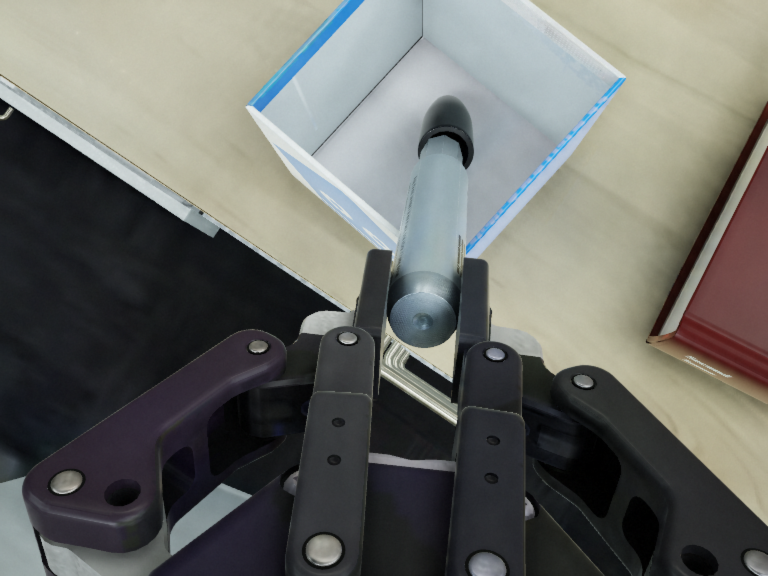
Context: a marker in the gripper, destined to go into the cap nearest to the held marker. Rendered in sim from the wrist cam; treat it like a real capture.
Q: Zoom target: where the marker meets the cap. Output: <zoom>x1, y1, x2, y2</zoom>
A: <zoom>390, 90, 530, 230</zoom>
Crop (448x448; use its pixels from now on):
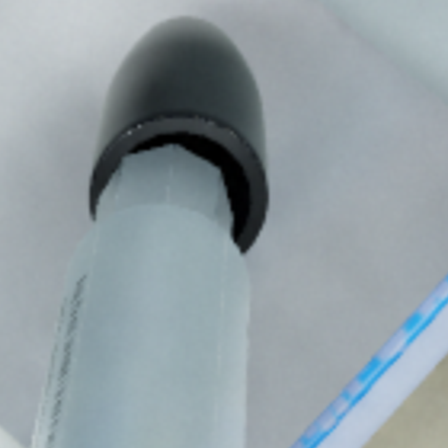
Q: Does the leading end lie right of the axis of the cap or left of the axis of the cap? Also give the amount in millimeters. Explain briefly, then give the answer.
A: Leading end at [165, 207], cap at [178, 201]
Gap along the axis ≈ 2.5 mm
Pushed straight in, it lands at [166, 200]
Its miss has a component of 12.4 px left
Scale that way ≈ 8.16 px/mm
Offset = 12.4 / 8.16 = 1.5 mm
Answer: Left, 1.5 mm
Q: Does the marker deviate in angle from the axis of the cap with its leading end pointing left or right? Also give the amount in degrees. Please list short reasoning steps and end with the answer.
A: Leading end at [165, 207]
50 mm back along its center line: [143, 383]
If it were straight, that would be at [153, 391]
The difference has a component of 10.4 px left
At about 9.58 px/mm, that's 10.4 / 9.58 = 1.1 mm
Its rear end leans asin(1.1 / 50) = 1° that way, so its leading end points right
Answer: Right, 1 degree
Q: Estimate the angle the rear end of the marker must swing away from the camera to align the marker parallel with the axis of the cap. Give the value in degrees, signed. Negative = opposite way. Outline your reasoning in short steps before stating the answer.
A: If it were straight, the marker would be seen about 22° from end-on
It's seen about 21° from end-on
Its rear end leans 22 - 21 = 1° toward the camera, so its leading end points away from the camera
Answer: 1
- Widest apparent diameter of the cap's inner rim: 146 px
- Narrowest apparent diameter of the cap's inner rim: 136 px
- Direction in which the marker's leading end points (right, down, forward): [0.11, -0.52, 0.85]
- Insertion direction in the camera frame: [0.09, -0.53, 0.84]
